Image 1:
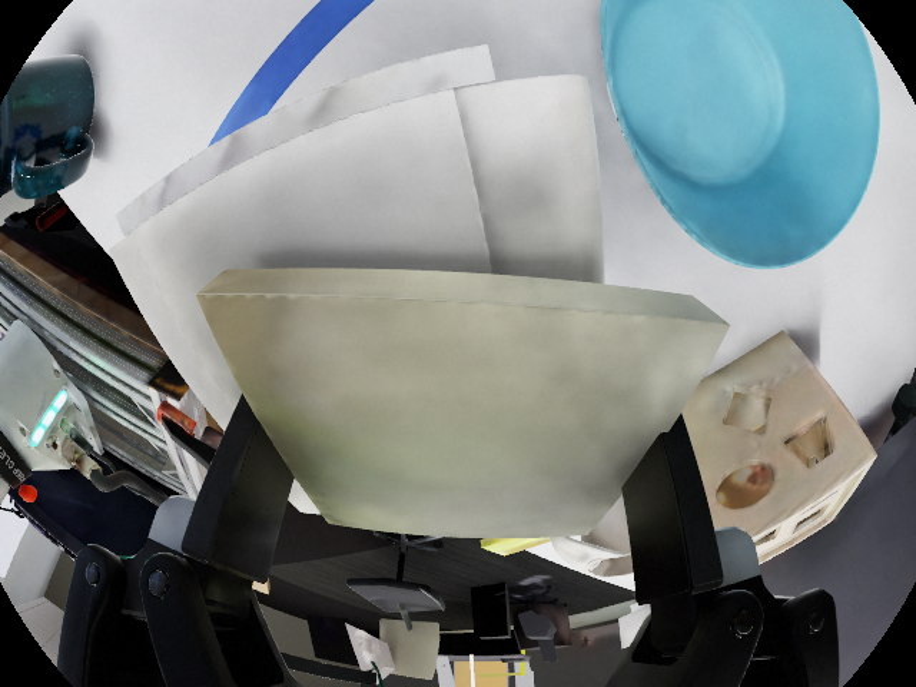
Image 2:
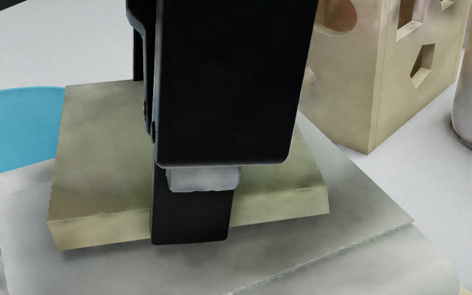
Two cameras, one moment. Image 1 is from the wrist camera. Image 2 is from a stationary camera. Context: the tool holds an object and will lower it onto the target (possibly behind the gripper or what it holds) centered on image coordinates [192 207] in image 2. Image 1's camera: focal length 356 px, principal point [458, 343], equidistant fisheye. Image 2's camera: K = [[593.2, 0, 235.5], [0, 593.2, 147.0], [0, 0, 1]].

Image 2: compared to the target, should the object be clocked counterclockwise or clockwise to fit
counterclockwise

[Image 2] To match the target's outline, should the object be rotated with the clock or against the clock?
against

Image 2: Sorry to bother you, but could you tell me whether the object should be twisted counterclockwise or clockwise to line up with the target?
Counterclockwise

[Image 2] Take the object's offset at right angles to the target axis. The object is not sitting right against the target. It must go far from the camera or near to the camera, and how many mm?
Near to the camera, by 23.5 mm.

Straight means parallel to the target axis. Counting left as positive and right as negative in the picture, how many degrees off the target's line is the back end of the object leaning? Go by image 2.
-3.0°

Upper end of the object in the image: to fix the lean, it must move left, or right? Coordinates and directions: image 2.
left
